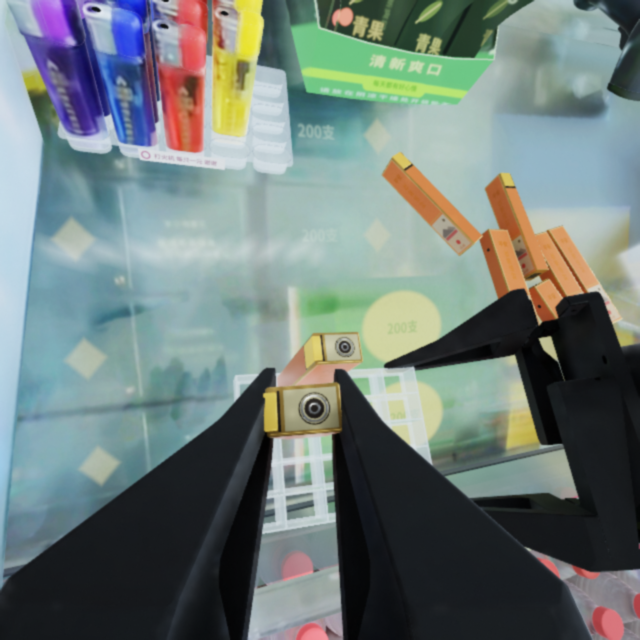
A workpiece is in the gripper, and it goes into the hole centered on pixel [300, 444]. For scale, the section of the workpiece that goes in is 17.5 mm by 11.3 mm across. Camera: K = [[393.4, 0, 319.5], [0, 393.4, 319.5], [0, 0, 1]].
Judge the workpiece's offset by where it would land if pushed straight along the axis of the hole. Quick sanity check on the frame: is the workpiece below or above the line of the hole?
Above
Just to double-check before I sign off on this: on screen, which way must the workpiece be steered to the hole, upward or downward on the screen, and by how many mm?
Downward, 7 mm
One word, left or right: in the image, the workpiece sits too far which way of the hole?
left
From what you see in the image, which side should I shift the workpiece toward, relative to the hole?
The right
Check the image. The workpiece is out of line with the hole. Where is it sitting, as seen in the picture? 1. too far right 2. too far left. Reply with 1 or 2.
2
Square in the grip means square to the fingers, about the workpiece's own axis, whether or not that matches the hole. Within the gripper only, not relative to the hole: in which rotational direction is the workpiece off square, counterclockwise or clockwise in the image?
Counterclockwise
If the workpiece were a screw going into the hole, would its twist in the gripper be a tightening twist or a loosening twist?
It would be a loosening twist of 6 degrees.
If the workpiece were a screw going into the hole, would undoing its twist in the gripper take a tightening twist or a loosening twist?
It would take a tightening twist of 6 degrees.
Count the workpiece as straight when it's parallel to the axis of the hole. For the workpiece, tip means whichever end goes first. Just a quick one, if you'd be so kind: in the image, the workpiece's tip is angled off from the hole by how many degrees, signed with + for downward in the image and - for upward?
-4°
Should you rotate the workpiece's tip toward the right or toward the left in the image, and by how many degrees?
Toward the left, 14°
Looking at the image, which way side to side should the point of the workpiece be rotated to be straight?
Left
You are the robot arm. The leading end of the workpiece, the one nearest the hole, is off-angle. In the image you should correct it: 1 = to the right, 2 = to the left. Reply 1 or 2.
2
